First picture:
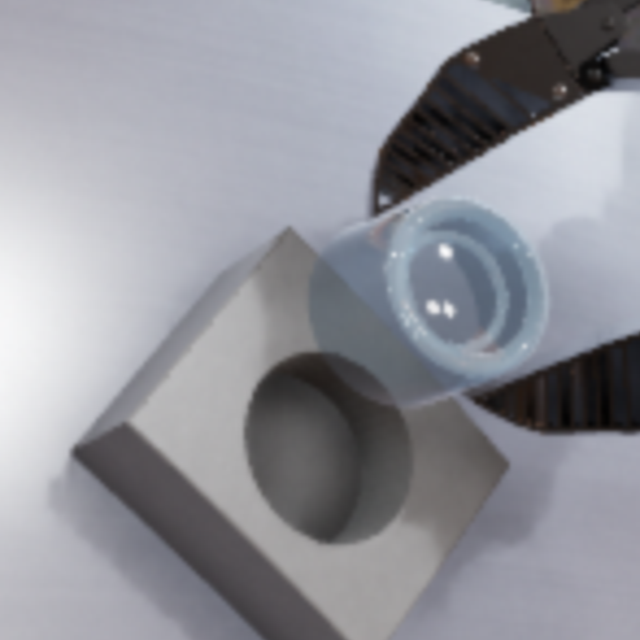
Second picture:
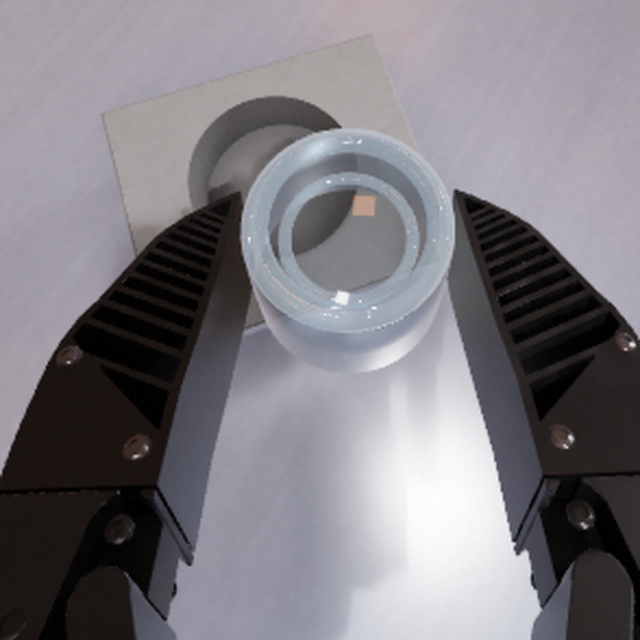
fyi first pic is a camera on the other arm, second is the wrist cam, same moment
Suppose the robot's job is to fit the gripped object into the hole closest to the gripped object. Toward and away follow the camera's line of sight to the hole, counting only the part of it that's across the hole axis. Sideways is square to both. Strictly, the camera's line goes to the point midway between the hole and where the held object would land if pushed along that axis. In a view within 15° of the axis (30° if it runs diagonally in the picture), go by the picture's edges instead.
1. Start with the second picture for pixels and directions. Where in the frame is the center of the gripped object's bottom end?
[349, 274]

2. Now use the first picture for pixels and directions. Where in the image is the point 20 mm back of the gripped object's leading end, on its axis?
[429, 300]

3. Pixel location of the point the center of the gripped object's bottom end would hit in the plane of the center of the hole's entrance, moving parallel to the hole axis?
[371, 324]

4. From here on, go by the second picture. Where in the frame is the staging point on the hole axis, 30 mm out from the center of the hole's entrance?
[260, 143]

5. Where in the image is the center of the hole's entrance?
[273, 174]

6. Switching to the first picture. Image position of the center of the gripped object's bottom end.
[395, 313]

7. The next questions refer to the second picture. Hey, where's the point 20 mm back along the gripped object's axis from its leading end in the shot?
[349, 253]

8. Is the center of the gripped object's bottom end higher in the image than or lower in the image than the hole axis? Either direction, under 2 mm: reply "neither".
lower

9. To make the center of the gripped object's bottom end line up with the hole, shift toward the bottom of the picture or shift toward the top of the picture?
up

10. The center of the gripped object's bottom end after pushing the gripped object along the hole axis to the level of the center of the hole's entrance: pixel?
[349, 278]

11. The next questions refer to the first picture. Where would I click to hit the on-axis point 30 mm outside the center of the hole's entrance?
[394, 426]

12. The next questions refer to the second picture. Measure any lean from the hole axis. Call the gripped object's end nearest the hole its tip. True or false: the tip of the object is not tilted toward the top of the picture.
True

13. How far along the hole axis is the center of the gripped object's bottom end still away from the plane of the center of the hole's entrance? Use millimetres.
11.7 mm

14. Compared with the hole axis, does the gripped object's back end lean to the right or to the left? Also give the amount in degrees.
2° left

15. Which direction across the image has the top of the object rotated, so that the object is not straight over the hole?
Left

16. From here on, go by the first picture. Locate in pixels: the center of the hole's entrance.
[331, 447]

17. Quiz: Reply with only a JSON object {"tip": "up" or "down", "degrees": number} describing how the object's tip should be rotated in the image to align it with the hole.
{"tip": "down", "degrees": 2}

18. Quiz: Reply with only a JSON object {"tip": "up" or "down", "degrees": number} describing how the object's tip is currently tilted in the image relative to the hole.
{"tip": "up", "degrees": 2}
